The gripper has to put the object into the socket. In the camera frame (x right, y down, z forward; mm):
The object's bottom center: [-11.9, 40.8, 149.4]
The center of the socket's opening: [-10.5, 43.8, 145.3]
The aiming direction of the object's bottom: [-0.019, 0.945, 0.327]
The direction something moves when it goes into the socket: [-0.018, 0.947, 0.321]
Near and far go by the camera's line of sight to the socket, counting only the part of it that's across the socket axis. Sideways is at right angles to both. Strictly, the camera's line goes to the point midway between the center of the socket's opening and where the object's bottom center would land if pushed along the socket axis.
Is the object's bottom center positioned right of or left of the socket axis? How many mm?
1.0 mm left
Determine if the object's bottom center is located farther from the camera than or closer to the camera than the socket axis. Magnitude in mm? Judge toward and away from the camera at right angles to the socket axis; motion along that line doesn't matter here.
4.9 mm farther
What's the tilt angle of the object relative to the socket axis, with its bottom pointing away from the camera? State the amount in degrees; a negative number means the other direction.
0
